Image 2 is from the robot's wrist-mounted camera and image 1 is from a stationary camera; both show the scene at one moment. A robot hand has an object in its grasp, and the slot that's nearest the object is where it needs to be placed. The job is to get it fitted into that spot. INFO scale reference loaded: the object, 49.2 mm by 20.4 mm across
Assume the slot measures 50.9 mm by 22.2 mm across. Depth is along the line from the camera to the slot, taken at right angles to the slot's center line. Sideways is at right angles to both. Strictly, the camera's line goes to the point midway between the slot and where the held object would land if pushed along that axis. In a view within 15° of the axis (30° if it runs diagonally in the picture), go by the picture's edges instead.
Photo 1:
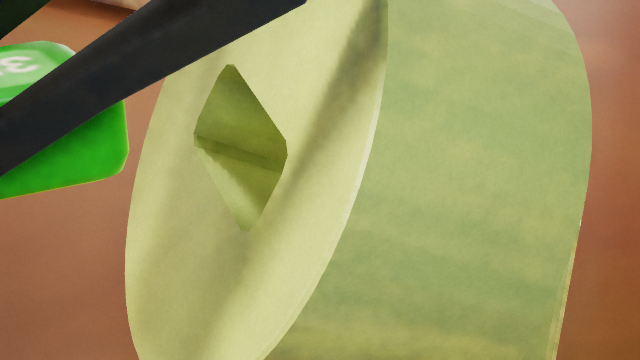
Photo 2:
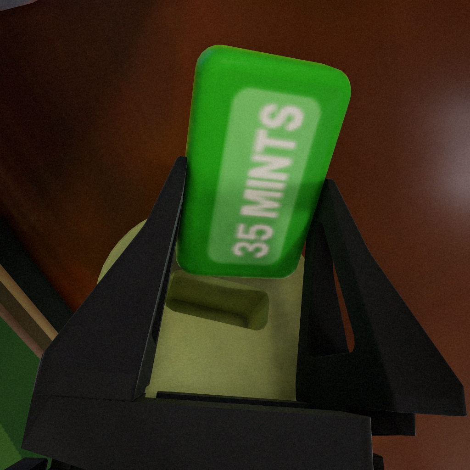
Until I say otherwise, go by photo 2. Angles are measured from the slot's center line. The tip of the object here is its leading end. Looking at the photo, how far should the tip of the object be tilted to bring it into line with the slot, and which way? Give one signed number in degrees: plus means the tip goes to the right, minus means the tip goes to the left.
-15°

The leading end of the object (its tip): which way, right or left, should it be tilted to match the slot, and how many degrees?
Left, 15°

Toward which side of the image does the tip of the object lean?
Right

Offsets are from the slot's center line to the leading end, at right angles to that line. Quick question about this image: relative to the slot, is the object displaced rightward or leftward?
It's displaced leftward.

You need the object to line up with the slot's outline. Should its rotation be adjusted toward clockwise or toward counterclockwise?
It should be adjusted toward clockwise.

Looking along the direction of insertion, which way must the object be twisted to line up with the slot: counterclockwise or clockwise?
clockwise

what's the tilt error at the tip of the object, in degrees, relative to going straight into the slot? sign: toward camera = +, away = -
+23°

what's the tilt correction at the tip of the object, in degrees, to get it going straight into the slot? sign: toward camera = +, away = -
-23°

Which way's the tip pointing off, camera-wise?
Toward the camera.
